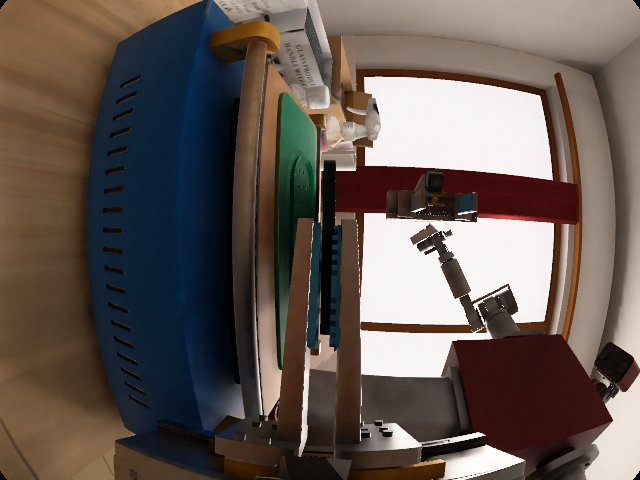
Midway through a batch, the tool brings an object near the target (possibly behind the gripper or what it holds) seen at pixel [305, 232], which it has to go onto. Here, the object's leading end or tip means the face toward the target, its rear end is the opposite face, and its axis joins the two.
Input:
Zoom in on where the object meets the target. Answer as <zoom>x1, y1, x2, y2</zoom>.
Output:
<zoom>130, 80, 430, 380</zoom>
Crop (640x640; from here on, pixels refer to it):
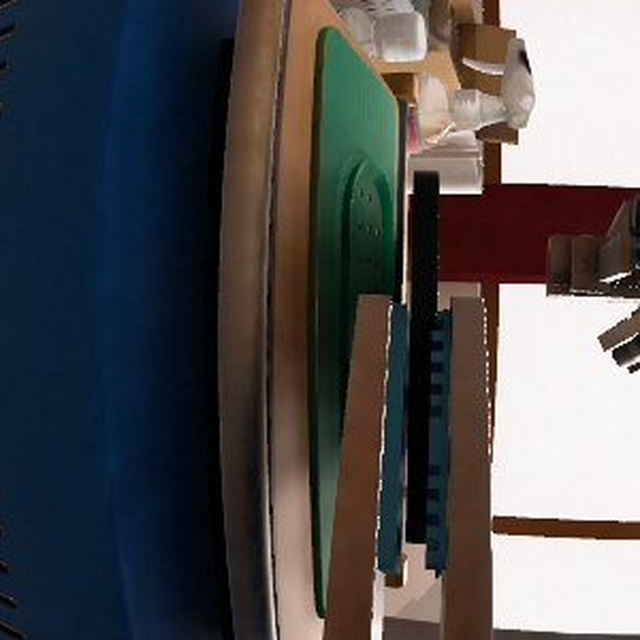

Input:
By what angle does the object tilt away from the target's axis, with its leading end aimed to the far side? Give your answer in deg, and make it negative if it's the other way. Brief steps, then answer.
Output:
If it were straight, the object would be seen about 80° from end-on
It's seen about 89° from end-on
Its rear end leans 89 - 80 = 9° to the far side, so its leading end points to the near side
So: -9

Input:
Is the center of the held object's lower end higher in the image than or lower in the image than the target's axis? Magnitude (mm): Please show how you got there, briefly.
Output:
Leading end at [419, 326], target at [373, 326]
Gap along the axis ≈ 14.4 mm
Pushed straight on, it lands at [376, 325]
Its miss has a component of 0.9 px toward the top of the picture
Scale that way ≈ 3.11 px/mm
Offset = 0.9 / 3.11 = 0.3 mm
So: 0.3 mm higher

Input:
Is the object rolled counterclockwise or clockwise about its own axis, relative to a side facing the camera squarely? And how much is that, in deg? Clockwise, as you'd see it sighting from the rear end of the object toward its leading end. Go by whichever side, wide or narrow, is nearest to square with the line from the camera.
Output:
6° counterclockwise

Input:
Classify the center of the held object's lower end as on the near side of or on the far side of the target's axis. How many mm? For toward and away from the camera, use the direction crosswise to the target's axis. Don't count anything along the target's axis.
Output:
Can't tell exactly from this view: probably between 6.0 mm to the near side and 6.0 mm to the far side. A closer look or another angle would help.
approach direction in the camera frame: [-0.98, -0.04, 0.21]
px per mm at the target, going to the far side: 0.8
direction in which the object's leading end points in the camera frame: [-1.00, -0.03, 0.05]
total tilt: 9°
